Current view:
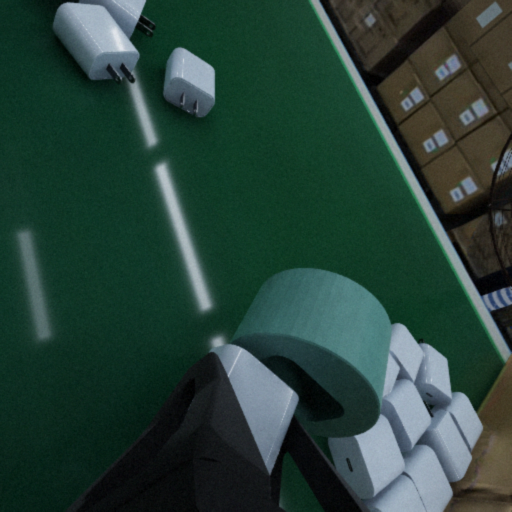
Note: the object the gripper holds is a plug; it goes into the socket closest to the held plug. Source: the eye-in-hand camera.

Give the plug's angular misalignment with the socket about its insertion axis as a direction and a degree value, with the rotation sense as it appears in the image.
clockwise 3 deg

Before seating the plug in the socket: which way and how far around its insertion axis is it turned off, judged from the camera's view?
clockwise 3°

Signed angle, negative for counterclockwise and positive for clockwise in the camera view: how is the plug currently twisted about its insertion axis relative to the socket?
3°

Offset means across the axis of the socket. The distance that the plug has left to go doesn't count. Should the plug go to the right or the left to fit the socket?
It should go to the right.

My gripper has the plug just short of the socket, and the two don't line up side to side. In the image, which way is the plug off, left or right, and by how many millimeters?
Left, 19.3 mm

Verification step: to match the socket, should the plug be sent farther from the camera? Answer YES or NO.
YES

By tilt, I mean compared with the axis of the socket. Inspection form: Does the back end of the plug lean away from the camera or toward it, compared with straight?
The back end leans 8° away from the camera.

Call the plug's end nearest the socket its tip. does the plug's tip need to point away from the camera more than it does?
yes

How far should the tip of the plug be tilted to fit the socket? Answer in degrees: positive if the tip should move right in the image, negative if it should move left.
-2°

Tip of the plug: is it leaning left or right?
Right.
